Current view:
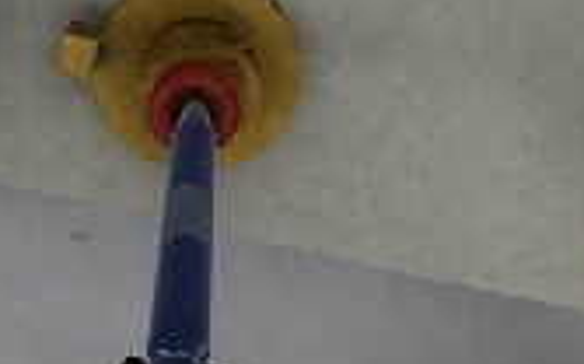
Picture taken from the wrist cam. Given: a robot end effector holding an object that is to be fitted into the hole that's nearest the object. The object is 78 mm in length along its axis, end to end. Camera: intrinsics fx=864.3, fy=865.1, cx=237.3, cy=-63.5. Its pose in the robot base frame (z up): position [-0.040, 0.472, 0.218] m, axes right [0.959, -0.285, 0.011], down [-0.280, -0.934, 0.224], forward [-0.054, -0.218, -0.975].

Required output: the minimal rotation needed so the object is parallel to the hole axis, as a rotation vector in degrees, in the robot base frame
[-6, 2, 0]

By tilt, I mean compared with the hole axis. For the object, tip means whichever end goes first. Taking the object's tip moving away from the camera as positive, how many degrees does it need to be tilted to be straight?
6°

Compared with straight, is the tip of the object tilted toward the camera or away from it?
The tip is tilted 6° toward the camera.

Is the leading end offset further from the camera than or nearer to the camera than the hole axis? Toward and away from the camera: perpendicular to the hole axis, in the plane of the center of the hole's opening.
Nearer
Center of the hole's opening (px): (193, 114)
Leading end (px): (196, 108)
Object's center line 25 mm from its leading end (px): (190, 189)
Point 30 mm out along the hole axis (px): (185, 197)
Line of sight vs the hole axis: 25 deg
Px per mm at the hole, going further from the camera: 5.0
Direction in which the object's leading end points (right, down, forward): [-0.01, -0.33, 0.95]
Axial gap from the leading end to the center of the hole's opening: 1.7 mm
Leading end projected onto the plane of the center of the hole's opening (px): (196, 104)
